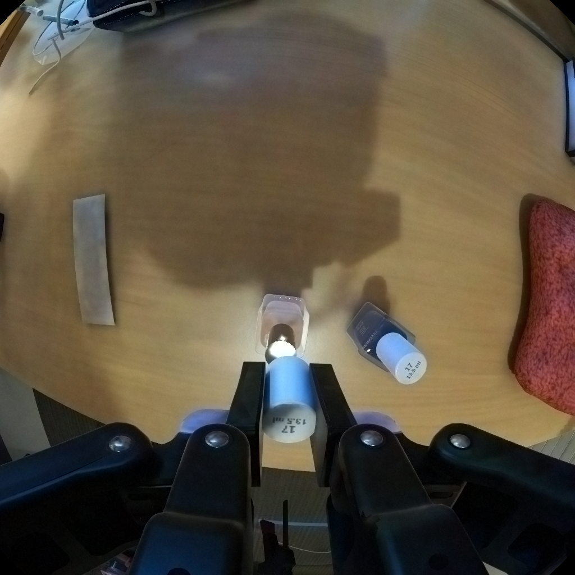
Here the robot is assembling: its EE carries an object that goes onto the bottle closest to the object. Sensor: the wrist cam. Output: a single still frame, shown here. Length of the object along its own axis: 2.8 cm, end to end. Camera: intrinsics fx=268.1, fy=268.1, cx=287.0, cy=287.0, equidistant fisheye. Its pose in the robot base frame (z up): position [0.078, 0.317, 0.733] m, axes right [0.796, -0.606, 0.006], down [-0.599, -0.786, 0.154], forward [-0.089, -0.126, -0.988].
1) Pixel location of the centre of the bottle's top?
(280, 355)
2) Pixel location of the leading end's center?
(288, 375)
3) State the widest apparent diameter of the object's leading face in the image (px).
46 px
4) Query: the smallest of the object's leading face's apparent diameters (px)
39 px
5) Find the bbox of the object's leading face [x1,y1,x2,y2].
[265, 355, 311, 394]
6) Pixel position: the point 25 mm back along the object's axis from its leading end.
(289, 418)
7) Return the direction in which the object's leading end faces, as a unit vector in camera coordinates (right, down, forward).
[-0.01, -0.21, 0.98]
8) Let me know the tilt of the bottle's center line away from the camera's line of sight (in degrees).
23°
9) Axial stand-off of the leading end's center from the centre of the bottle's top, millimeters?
14 mm
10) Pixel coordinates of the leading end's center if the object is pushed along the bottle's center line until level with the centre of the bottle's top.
(288, 360)
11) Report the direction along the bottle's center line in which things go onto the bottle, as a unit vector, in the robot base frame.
[0.00, 0.00, -1.00]
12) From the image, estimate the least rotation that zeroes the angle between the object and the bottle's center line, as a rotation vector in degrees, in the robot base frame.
[-2, 2, 0]
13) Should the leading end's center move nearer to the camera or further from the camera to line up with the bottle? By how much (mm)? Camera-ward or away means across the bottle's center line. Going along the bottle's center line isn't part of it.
Nearer, 2 mm
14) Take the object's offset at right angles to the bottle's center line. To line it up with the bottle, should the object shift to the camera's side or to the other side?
the camera's side
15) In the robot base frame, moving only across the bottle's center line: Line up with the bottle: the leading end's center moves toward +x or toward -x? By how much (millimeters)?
-x, 1 mm
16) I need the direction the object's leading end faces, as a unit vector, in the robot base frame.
[0.03, 0.04, -1.00]
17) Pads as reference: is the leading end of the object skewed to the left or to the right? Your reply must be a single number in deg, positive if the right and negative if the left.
1
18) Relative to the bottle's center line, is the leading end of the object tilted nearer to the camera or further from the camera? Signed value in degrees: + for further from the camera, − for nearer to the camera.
-3
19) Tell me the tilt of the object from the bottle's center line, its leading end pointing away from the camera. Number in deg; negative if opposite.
-3
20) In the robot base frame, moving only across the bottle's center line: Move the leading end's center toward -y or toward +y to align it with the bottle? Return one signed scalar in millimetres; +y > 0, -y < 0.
4
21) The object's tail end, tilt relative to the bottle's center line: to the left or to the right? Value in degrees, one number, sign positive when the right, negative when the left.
0
